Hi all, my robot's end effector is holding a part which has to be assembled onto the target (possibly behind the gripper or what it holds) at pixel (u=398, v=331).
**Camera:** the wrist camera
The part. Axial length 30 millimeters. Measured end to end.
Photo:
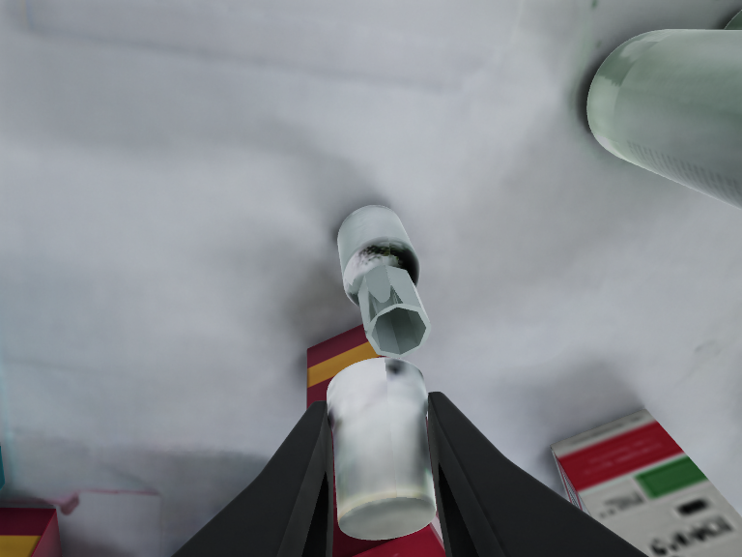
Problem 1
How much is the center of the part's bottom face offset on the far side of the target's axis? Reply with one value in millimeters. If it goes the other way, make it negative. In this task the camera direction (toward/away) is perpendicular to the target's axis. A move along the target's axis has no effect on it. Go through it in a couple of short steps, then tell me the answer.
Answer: Leading end at (375, 385), target at (398, 331)
Gap along the axis ≈ 22.3 mm
Pushed straight on, it lands at (365, 333)
Its miss has a component of 6.2 px towards the camera
Scale that way ≈ 3.26 px/mm
Offset = 6.2 / 3.26 = 1.9 mm
Final answer: -1.9

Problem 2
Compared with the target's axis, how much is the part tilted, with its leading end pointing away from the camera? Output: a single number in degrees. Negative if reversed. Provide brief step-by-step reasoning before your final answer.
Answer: If it were straight, the part would be seen about 38° from end-on
It's seen about 54° from end-on
Its tail end leans 54 - 38 = 16° away from the camera, so its leading end points towards the camera
Final answer: -16

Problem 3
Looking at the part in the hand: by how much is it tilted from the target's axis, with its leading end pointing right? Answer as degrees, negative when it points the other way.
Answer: 6

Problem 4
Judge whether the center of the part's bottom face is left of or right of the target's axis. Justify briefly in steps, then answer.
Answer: Leading end at (375, 385), target at (398, 331)
Gap along the axis ≈ 22.3 mm
Pushed straight on, it lands at (365, 333)
Its miss has a component of 33.0 px left
Scale that way ≈ 3.84 px/mm
Offset = 33.0 / 3.84 = 8.6 mm
Final answer: Left

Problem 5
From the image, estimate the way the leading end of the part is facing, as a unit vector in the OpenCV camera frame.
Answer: [-0.07, -0.68, 0.73]

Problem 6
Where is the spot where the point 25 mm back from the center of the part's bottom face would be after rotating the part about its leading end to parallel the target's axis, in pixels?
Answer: (391, 471)

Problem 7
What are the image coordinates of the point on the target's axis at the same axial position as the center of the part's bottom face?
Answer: (414, 383)
